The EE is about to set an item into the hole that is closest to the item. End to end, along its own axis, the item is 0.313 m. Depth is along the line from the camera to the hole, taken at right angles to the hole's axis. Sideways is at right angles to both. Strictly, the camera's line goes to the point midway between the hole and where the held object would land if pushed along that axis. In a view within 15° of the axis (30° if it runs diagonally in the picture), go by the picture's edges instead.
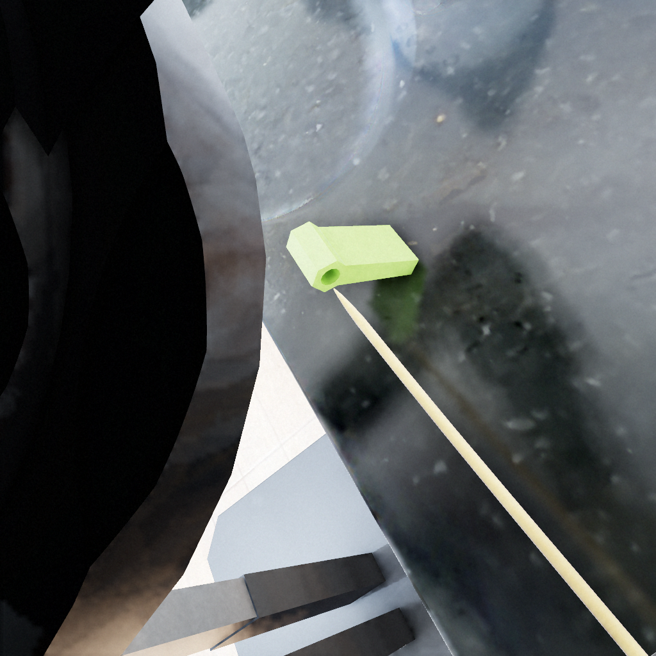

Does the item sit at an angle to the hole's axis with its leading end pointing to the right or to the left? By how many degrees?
5 deg left
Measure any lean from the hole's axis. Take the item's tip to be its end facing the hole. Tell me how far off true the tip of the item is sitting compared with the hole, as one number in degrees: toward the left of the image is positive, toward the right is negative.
5°
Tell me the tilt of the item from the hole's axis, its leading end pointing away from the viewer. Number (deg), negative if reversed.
4
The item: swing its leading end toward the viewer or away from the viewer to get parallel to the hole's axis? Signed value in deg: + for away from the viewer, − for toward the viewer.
-4
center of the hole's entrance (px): (330, 276)
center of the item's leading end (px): (334, 288)
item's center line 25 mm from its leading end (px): (364, 325)
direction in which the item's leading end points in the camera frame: [-0.49, -0.64, 0.58]
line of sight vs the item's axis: 51 deg
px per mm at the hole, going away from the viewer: 1.4
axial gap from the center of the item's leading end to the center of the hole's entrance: 0.65 cm
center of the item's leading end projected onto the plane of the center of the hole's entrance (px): (327, 279)
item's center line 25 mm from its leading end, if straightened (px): (361, 330)
